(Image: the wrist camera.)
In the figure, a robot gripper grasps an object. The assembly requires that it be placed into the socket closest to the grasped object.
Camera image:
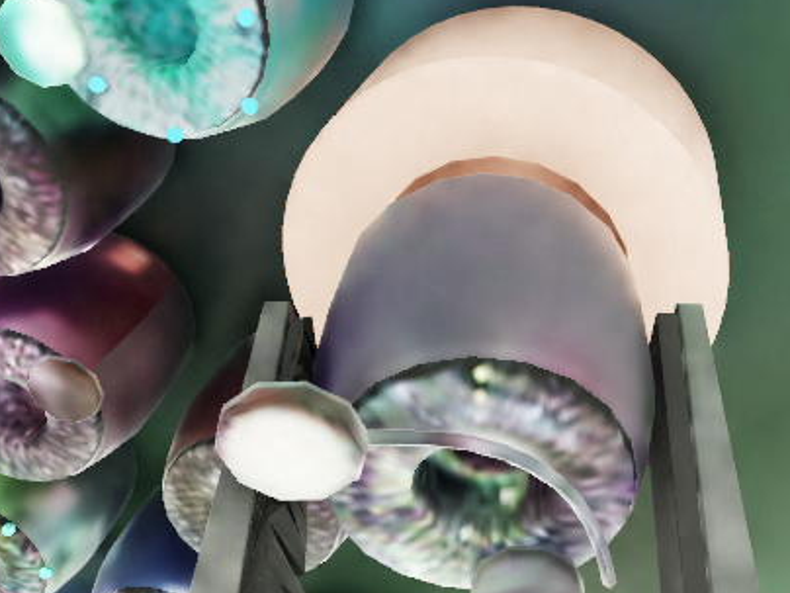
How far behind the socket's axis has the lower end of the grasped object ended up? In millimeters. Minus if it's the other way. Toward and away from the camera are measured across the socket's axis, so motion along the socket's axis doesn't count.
-9.5
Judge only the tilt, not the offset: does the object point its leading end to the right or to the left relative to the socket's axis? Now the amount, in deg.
8° left
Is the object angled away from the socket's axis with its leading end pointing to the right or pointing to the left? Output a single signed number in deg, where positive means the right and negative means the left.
-8
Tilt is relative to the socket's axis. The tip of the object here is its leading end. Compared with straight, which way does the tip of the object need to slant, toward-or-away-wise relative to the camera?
Away from the camera
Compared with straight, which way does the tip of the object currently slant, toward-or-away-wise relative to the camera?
Toward the camera
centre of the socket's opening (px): (499, 279)
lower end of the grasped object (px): (488, 292)
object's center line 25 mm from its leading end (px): (484, 386)
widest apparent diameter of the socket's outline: 263 px
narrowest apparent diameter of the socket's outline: 226 px
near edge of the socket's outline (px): (534, 162)
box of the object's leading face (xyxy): [351, 169, 626, 395]
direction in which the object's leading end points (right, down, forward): [0.01, -0.57, 0.82]
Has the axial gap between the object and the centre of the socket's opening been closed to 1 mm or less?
no
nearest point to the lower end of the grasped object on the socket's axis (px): (482, 336)
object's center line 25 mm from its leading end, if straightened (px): (463, 373)
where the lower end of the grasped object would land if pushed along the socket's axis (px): (505, 238)
